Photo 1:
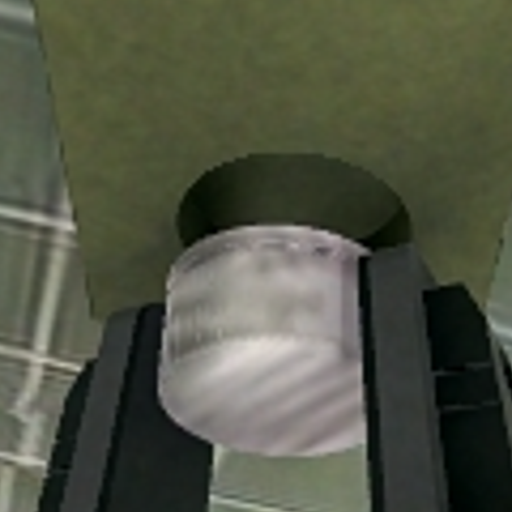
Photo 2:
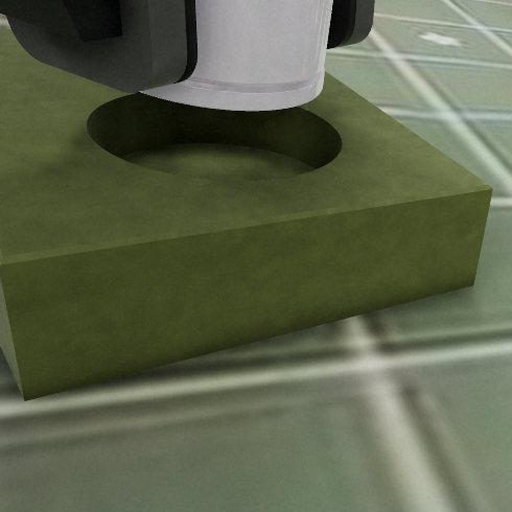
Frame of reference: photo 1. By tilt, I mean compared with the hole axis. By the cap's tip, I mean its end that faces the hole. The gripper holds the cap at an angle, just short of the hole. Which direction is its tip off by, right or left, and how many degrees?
Left, 2 degrees
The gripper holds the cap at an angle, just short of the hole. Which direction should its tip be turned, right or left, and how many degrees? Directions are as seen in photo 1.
Right, 2 degrees
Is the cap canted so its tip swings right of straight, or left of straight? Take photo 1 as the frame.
Left
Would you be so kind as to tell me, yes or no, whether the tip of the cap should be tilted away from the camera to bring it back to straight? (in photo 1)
Yes
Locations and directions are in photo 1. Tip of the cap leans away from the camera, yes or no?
No
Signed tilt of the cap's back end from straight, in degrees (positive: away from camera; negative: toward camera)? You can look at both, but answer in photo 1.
+3°
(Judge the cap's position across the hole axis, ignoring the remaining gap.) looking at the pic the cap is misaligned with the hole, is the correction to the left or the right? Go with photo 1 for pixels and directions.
to the right
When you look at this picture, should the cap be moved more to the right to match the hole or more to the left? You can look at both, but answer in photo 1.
right
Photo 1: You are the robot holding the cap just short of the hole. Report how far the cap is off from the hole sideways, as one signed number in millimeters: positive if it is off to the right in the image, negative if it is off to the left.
-1.6 mm
